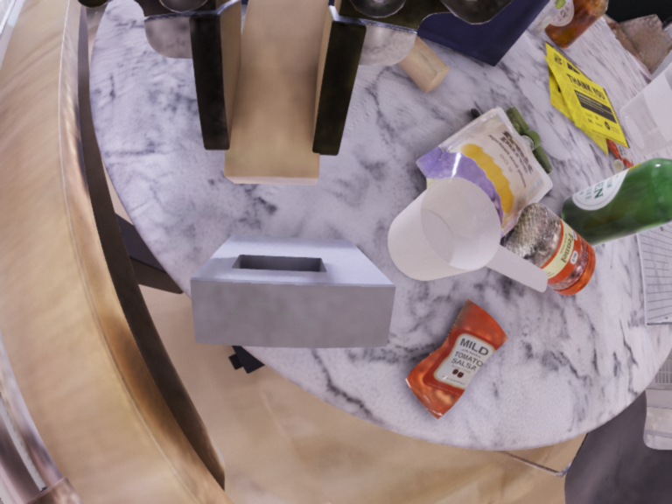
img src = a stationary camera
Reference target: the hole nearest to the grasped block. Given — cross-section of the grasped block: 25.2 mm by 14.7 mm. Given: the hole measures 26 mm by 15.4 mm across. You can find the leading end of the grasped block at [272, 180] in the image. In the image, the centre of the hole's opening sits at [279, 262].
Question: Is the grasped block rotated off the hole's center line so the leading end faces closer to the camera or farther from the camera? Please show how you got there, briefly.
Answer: If it were straight, the grasped block would be seen about 90° from end-on
It's seen about 98° from end-on
Its rear end leans 98 - 90 = 8° farther from the camera, so its leading end points closer to the camera
Answer: closer

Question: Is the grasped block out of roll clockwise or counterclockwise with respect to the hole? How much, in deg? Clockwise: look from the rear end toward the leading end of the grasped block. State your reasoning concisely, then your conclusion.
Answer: Across its leading end, its midline runs from [228, 180] to [317, 182]
Matched to the hole, that would run from [228, 180] to [316, 182]
So it's rolled about 2° clockwise
Answer: 2° clockwise

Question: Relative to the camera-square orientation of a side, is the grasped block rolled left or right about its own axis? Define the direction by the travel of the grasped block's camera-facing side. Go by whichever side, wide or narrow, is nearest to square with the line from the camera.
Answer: left

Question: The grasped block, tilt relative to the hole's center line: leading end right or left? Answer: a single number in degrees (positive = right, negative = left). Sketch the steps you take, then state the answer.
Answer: Leading end at [272, 180]
50 mm back along its center line: [285, 32]
If it were straight, that would be at [289, 20]
The difference has a component of 2.3 px left
At about 3.22 px/mm, that's 2.3 / 3.22 = 0.7 mm
Its rear end leans asin(0.7 / 50) = 1° that way, so its leading end points right
Answer: 1

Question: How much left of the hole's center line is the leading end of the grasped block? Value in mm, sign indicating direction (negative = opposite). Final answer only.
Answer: 3.2

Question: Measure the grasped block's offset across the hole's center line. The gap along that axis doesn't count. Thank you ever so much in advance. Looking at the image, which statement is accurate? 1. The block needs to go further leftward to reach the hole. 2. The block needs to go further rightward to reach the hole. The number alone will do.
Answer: 2

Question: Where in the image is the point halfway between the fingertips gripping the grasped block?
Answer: [274, 133]

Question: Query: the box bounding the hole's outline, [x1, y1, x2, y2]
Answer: [231, 254, 327, 272]

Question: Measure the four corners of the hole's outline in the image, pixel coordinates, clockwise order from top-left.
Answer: [239, 254], [321, 257], [327, 272], [231, 268]

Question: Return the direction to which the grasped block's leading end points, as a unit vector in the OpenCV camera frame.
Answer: [-0.04, 1.00, 0.08]

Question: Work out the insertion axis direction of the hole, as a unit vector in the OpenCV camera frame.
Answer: [-0.08, 0.97, 0.22]

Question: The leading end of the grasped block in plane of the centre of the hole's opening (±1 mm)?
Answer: no

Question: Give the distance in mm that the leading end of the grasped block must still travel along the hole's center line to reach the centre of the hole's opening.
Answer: 23.4 mm

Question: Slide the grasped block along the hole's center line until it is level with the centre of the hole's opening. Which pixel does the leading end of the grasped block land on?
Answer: [268, 261]
